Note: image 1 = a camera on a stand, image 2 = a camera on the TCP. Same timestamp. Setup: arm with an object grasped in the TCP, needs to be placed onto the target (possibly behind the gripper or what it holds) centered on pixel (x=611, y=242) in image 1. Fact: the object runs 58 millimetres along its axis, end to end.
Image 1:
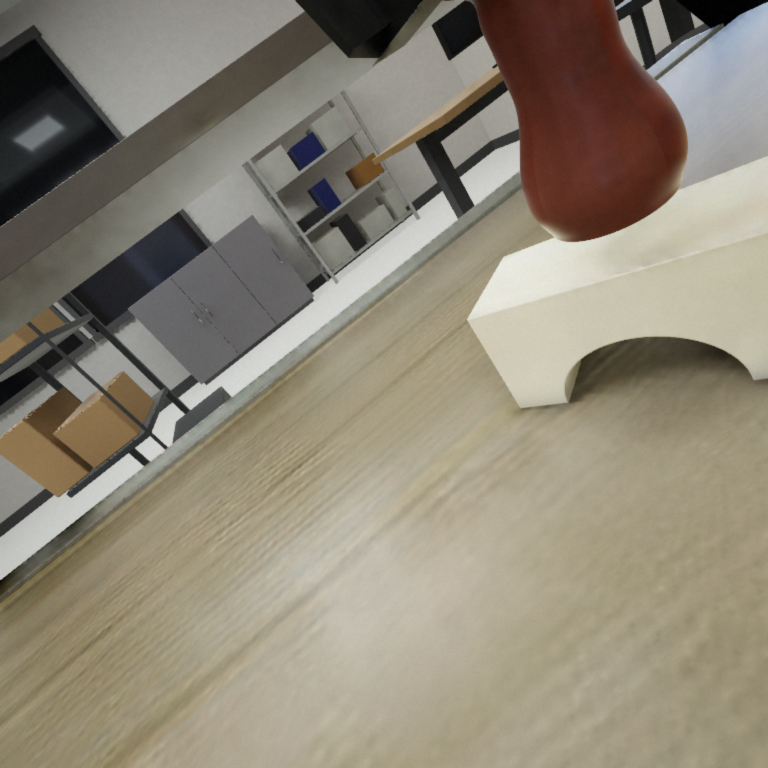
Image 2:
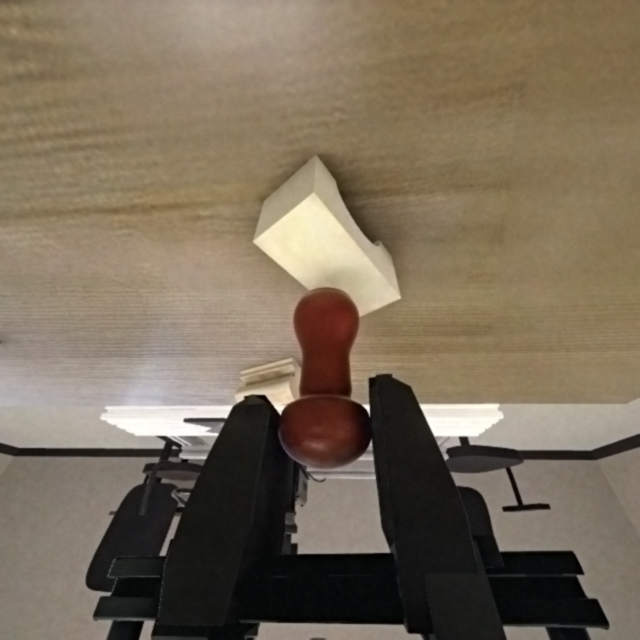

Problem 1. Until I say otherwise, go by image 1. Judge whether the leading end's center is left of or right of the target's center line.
Right

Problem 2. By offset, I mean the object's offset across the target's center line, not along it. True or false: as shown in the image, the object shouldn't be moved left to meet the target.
False

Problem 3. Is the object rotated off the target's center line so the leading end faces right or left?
Left

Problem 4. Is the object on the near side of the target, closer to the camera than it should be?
Yes

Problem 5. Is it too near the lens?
Yes

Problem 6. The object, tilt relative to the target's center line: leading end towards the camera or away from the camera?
Away

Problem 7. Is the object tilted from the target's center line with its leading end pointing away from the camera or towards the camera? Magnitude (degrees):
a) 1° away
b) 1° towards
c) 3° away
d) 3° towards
c
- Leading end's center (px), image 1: [613, 207]
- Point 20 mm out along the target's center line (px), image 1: [574, 151]
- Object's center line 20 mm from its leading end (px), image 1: [574, 97]
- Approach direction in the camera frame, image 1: [0.55, 0.73, 0.40]
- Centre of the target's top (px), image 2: [334, 273]
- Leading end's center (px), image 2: [326, 304]
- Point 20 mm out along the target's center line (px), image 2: [335, 311]
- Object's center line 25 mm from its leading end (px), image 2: [325, 360]
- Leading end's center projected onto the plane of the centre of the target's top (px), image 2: [326, 287]
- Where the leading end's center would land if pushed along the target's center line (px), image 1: [631, 252]

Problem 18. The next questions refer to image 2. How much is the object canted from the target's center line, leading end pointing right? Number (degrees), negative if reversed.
0
